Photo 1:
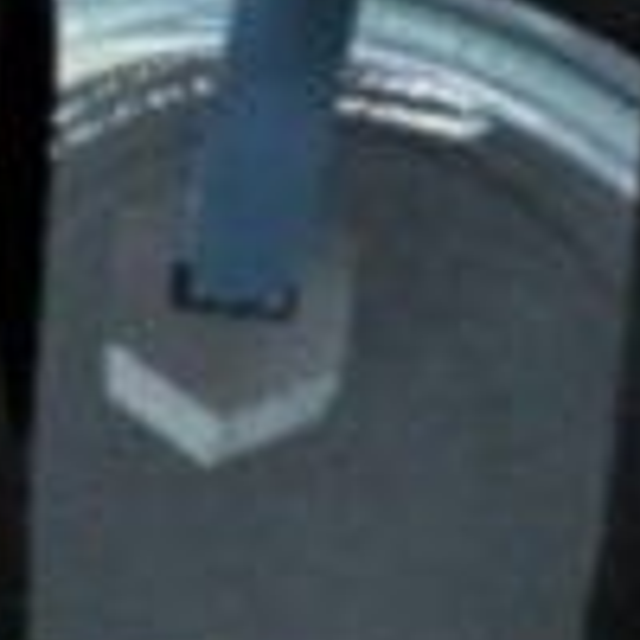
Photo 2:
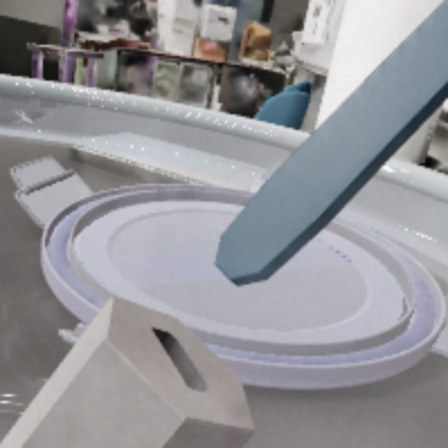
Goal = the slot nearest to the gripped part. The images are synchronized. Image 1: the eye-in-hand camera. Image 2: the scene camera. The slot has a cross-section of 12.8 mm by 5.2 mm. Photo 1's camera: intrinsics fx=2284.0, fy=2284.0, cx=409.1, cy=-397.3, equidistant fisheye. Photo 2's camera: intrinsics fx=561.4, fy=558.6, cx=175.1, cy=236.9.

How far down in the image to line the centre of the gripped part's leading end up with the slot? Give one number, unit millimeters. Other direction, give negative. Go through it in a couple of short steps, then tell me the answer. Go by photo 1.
Leading end at [238, 295], slot at [234, 288]
Gap along the axis ≈ 14.2 mm
Pushed straight in, it lands at [231, 324]
Its miss has a component of 35.5 px down in the image
Scale that way ≈ 9.42 px/mm
Offset = 35.5 / 9.42 = 3.8 mm
So: -3.8

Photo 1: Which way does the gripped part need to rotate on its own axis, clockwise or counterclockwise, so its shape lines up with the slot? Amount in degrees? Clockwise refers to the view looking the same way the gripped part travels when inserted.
Clockwise, 3°

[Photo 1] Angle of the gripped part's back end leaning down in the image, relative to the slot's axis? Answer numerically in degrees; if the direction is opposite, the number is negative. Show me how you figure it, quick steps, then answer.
Leading end at [238, 295]
50 mm back along its center line: [275, 56]
If it were straight, that would be at [274, 156]
The difference has a component of 102.5 px up in the image
At about 12.41 px/mm, that's 102.5 / 12.41 = 8.3 mm
Its back end leans asin(8.3 / 50) = 10° that way, so its leading end points down in the image
So: -10
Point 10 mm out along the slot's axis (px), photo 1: [239, 267]
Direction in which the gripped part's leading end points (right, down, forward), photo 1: [-0.12, 0.63, 0.77]
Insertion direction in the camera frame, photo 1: [-0.12, 0.49, 0.86]
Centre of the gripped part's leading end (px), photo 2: [225, 275]
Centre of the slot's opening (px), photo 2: [180, 359]
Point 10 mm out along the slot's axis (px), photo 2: [223, 306]
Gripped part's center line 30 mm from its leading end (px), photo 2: [389, 108]
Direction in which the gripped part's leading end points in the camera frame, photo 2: [-0.69, 0.72, 0.09]
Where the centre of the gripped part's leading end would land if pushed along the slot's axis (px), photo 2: [162, 354]

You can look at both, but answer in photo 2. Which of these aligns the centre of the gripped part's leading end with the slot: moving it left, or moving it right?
Right
